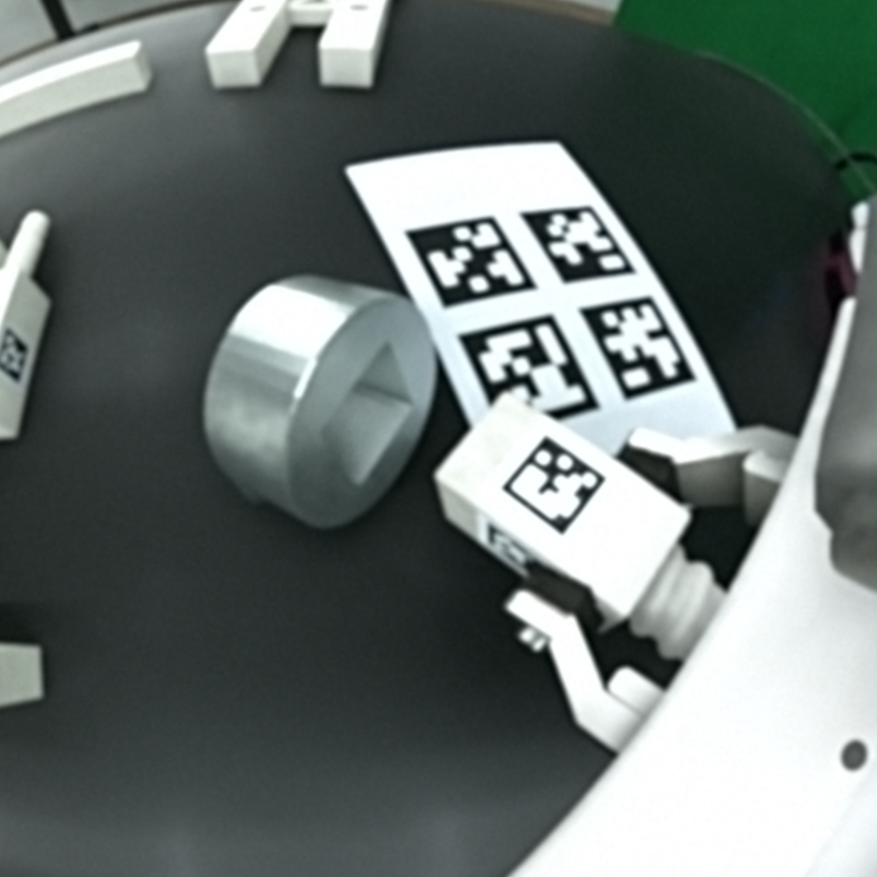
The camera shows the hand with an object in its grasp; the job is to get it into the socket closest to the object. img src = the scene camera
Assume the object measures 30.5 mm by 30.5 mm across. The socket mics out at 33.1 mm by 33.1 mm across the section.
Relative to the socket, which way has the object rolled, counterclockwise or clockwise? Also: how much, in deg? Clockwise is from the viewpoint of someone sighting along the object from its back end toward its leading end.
Counterclockwise, 1 degree
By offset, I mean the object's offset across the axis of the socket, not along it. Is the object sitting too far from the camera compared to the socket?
Yes
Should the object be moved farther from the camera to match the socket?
No
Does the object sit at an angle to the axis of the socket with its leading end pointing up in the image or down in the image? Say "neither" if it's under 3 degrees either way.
Up
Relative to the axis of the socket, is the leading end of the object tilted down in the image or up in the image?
Up
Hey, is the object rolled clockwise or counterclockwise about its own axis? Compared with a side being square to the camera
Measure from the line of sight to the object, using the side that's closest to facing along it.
Clockwise
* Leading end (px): (474, 457)
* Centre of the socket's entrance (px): (372, 417)
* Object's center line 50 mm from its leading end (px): (625, 565)
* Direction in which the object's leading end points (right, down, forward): [-0.71, -0.57, 0.41]
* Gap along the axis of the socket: 30 mm
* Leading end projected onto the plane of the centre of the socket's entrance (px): (386, 419)
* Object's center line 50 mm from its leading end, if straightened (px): (641, 537)
